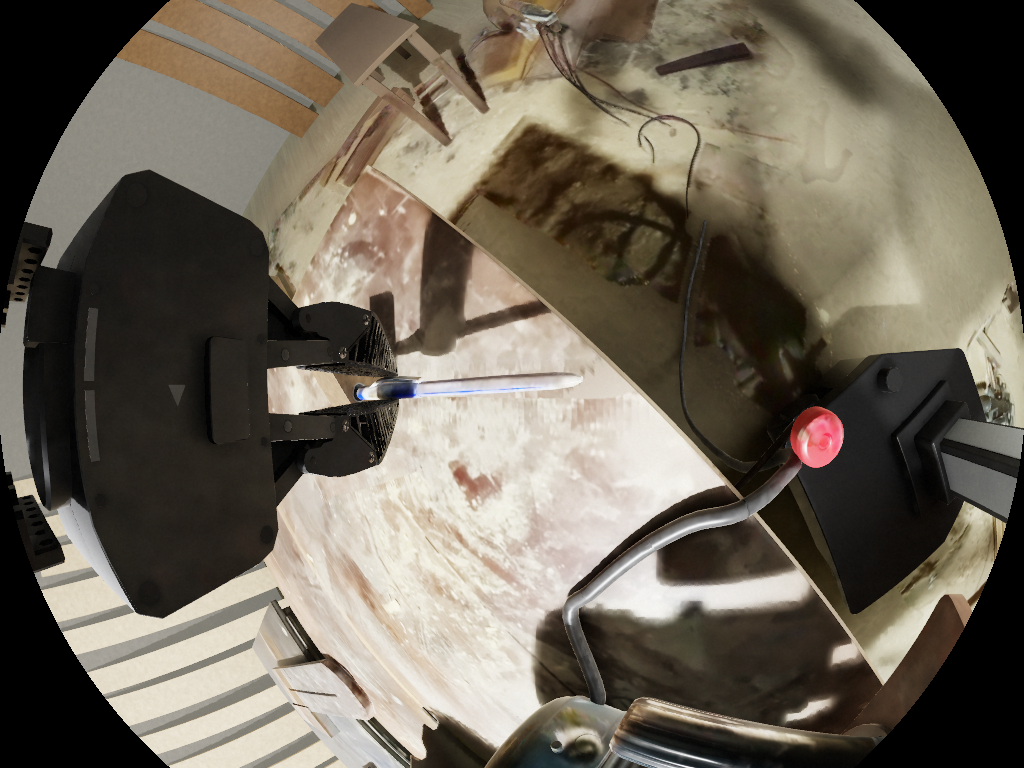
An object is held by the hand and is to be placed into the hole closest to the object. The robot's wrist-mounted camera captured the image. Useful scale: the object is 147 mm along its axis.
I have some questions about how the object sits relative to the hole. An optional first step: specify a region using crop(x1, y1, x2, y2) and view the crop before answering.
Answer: crop(320, 330, 420, 430)
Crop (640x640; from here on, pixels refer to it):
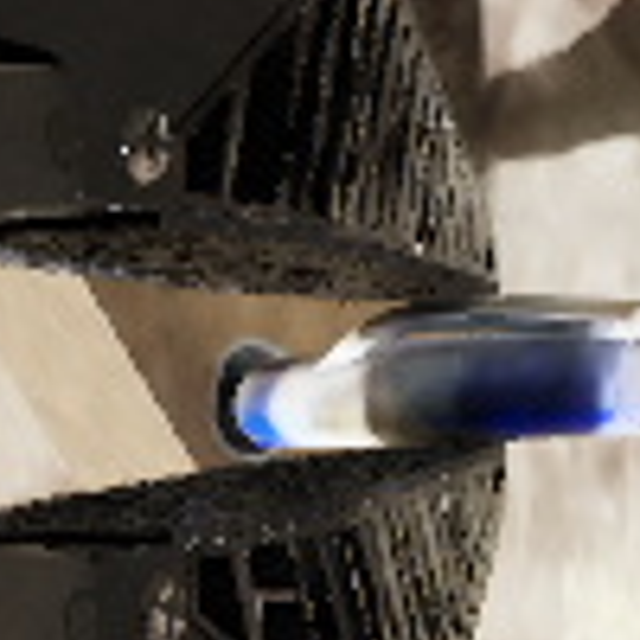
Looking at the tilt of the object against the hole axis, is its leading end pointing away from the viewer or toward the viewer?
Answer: away
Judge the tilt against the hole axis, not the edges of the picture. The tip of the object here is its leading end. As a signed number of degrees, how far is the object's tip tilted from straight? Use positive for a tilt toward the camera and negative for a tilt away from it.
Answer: -7°
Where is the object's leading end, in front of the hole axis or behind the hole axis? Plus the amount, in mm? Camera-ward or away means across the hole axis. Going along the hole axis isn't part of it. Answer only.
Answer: in front, 1.1 mm
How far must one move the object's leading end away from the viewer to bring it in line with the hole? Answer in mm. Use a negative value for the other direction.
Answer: 1.1
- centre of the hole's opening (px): [257, 402]
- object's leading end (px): [263, 401]
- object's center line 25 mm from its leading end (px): [405, 393]
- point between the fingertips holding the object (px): [457, 371]
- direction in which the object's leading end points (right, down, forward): [-0.83, 0.05, 0.56]
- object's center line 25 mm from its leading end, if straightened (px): [432, 394]
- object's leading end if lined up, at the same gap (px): [272, 401]
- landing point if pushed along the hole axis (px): [249, 402]
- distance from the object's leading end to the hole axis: 1.1 mm
